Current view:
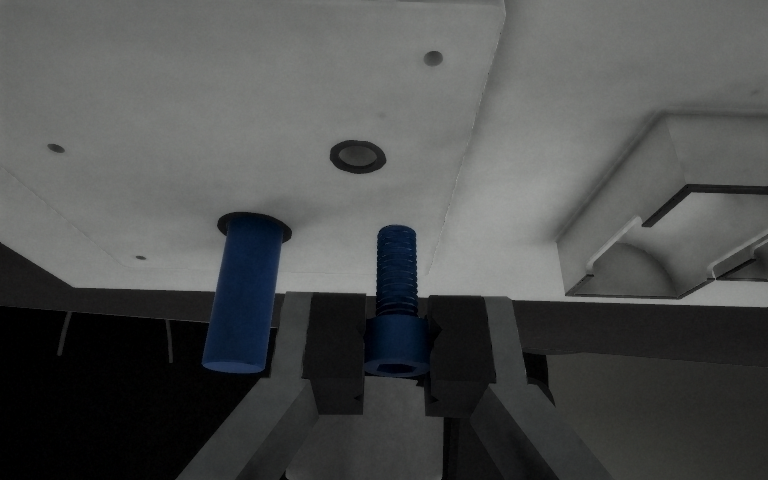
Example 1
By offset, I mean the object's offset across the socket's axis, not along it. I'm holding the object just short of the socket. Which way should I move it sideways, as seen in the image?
Left.

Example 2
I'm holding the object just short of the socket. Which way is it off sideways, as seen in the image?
Right.

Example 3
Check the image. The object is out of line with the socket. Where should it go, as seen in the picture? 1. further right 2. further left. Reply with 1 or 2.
2

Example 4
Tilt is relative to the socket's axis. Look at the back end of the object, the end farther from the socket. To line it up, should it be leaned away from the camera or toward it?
Away

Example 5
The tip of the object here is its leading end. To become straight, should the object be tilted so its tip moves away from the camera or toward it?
It should be tilted so its tip moves toward the camera.

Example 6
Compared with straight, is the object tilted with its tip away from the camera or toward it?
It's tilted with its tip away from the camera.
